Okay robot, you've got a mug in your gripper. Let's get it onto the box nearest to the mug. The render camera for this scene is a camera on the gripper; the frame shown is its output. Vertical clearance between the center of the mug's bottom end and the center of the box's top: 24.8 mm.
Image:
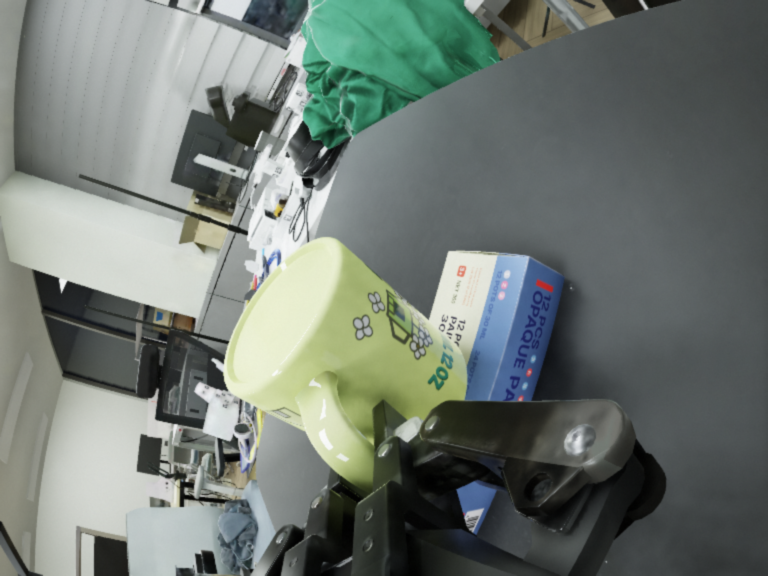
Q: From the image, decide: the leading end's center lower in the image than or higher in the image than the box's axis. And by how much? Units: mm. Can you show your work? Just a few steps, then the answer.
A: Leading end at (404, 395), box at (437, 409)
Gap along the axis ≈ 24.8 mm
Pushed straight on, it lands at (435, 399)
Its miss has a component of 10.3 px toward the top of the picture
Scale that way ≈ 1.58 px/mm
Offset = 10.3 / 1.58 = 6.5 mm
So: 6.5 mm higher
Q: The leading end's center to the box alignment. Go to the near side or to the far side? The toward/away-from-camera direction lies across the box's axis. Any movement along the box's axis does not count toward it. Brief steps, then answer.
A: Leading end at (404, 395), box at (437, 409)
Gap along the axis ≈ 24.8 mm
Pushed straight on, it lands at (435, 399)
Its miss has a component of 3.3 px to the far side
Scale that way ≈ 1.06 px/mm
Offset = 3.3 / 1.06 = 3.1 mm
So: Near side
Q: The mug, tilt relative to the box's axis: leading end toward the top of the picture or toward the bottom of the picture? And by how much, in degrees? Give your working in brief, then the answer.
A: Leading end at (404, 395)
50 mm back along its center line: (344, 357)
If it were straight, that would be at (327, 385)
The difference has a component of 29.3 px toward the top of the picture
At about 1.93 px/mm, that's 29.3 / 1.93 = 15.2 mm
Its rear end leans asin(15.2 / 50) = 18° that way, so its leading end points toward the bottom of the picture
So: 18° down
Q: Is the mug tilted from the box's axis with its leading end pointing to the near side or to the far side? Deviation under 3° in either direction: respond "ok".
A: Far side
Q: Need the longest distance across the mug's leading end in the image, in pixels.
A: 144
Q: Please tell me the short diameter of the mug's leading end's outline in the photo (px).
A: 102
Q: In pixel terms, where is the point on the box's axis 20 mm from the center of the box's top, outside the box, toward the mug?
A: (412, 407)
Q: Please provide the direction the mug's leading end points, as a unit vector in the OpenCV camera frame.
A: [0.64, 0.56, 0.52]
